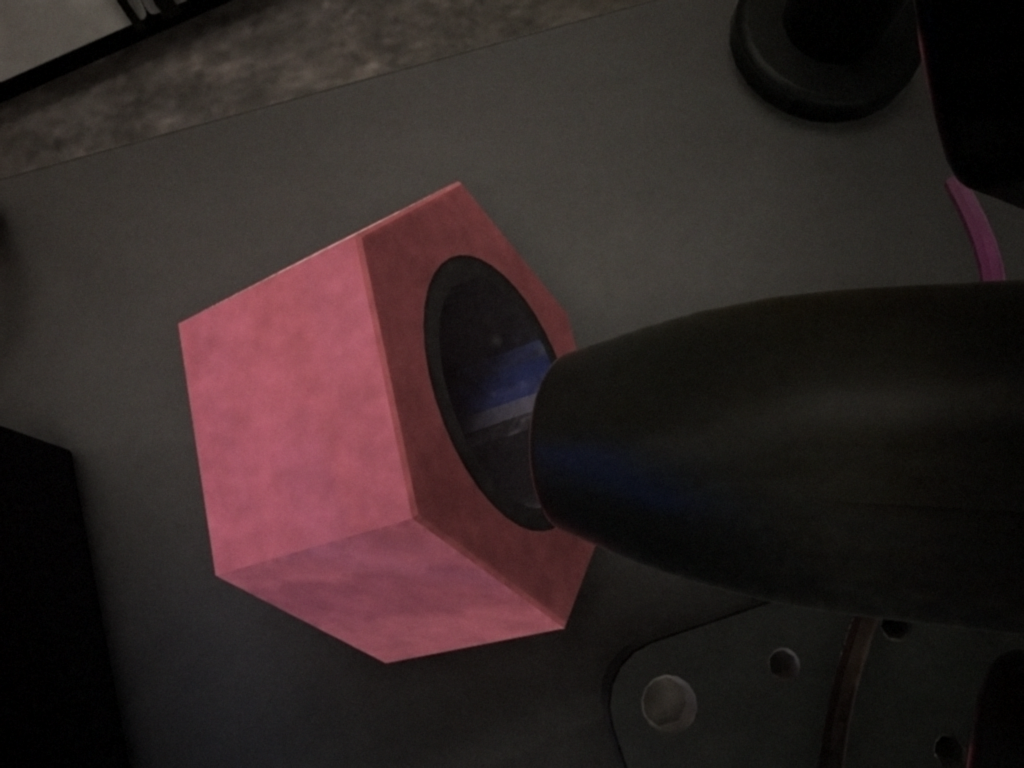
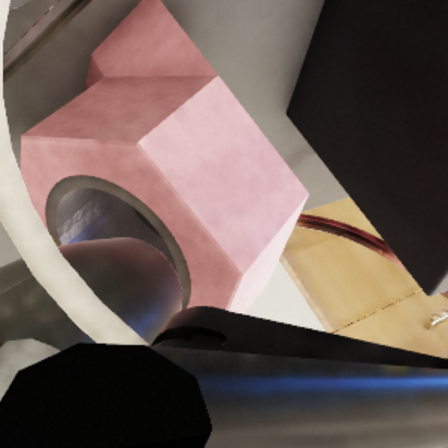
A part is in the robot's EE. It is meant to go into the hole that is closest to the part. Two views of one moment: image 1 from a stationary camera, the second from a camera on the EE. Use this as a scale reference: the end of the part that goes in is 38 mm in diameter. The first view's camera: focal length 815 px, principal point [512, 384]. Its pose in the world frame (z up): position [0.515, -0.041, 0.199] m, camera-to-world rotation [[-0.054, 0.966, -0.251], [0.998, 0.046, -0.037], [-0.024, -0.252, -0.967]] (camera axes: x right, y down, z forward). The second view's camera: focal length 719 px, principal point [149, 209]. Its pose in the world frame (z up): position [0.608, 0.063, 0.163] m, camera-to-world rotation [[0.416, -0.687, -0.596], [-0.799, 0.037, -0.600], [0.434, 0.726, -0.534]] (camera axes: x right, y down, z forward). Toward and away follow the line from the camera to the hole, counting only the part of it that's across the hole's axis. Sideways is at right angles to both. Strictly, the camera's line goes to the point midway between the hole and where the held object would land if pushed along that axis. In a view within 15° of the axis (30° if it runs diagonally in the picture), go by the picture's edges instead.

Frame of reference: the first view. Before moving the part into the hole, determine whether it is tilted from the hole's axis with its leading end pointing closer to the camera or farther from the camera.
Farther

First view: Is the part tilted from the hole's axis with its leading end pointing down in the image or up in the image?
Up

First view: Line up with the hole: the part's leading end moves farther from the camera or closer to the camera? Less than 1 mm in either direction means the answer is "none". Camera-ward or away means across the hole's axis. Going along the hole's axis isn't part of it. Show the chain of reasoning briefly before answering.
The first view: leading end at [561, 441], hole at [510, 389]
The second view: leading end at [139, 285], hole at [114, 253]
Let g be the gap along the axis, d the offset away from the first view's camera, and s the offset downward in the first view
s ≈ 10.1 mm
In the first view it looks 4.3 mm out along the axis: 0.9 g + 0.44 d - 0.02 s = 4.3
In the second view it looks 9.6 mm across the axis (down is positive): -0.84 d - 0.54 s = 9.6
Solving: g = 13.8 mm, d = -17.9 mm
=> Farther

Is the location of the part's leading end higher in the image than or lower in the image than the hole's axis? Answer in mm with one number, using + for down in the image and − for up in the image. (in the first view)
10.1
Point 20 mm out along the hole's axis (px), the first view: [616, 352]
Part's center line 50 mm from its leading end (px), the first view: [960, 454]
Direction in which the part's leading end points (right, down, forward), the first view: [-0.89, 0.00, 0.46]
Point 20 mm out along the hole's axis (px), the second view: [67, 298]
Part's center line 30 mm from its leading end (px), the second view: [62, 341]
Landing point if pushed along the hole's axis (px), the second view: [170, 251]
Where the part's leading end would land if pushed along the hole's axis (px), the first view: [481, 466]
